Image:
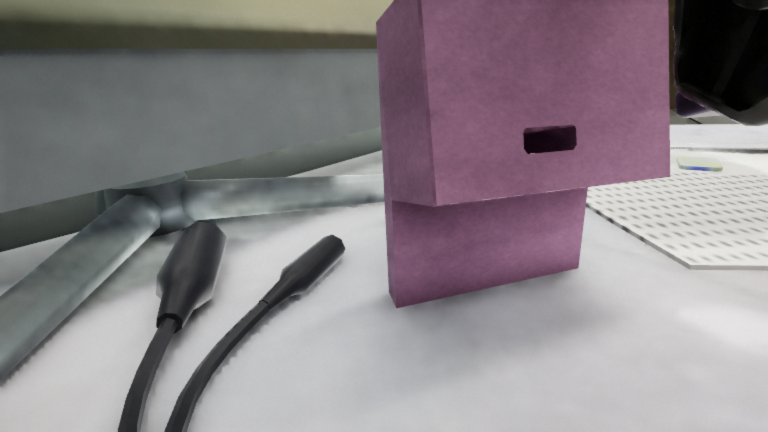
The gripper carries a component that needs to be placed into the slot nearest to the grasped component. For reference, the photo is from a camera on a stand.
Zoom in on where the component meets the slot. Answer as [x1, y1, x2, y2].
[398, 0, 768, 370]
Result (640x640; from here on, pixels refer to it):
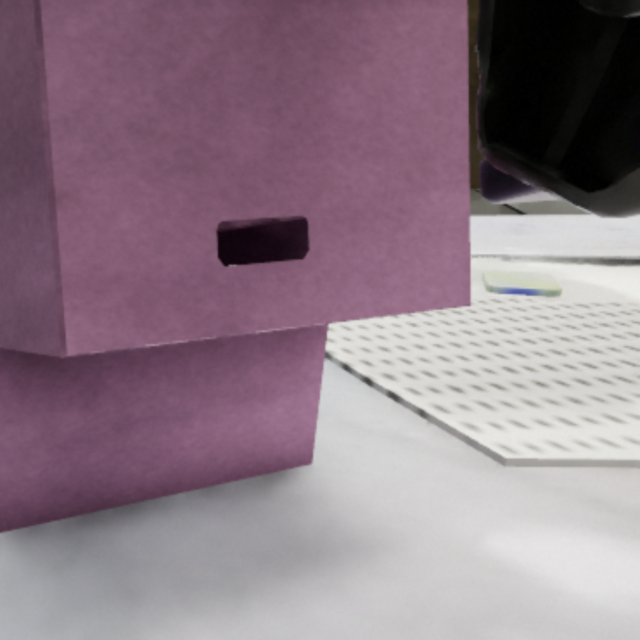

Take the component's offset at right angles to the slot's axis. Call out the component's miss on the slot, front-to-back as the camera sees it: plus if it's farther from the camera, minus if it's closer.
+0.9 mm

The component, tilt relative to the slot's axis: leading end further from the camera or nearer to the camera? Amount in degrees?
Further, 7°

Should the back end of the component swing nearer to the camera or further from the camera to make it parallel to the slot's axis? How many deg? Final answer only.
Further, 7°

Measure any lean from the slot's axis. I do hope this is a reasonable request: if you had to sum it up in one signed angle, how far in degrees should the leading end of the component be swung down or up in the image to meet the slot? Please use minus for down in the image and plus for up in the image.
+7°

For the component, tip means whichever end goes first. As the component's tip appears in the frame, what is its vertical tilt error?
Tip tilted down

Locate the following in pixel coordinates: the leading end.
(529, 180)

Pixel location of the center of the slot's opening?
(264, 240)

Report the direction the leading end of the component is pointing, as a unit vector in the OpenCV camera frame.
[-0.17, 0.02, 0.98]

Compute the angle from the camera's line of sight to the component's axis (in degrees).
48°

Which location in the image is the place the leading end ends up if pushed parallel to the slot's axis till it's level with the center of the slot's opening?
(267, 222)
